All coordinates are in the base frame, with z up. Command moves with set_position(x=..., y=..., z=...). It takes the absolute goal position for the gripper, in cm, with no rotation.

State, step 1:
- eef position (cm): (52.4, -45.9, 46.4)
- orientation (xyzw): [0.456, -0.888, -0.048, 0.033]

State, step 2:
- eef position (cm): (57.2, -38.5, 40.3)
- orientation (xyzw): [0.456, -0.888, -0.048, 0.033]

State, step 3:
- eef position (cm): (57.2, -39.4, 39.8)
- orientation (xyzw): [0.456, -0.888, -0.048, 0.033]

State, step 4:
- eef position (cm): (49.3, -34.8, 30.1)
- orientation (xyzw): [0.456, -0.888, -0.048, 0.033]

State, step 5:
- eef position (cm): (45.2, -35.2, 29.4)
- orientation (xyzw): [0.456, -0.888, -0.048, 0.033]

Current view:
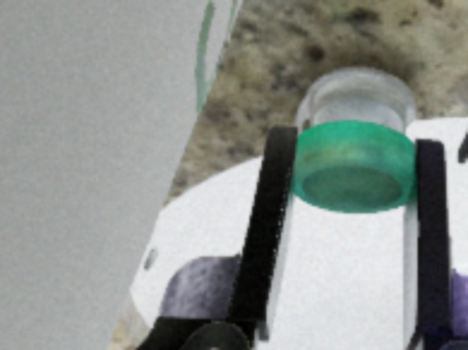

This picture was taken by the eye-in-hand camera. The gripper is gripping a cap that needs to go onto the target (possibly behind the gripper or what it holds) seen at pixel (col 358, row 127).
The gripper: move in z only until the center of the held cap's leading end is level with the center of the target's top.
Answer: set_position(x=45.2, y=-35.2, z=28.2)
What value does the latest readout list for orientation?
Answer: [0.456, -0.888, -0.048, 0.033]
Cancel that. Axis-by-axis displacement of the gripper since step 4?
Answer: (-4.1, -0.4, -0.7)
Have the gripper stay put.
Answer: set_position(x=45.2, y=-35.2, z=29.4)
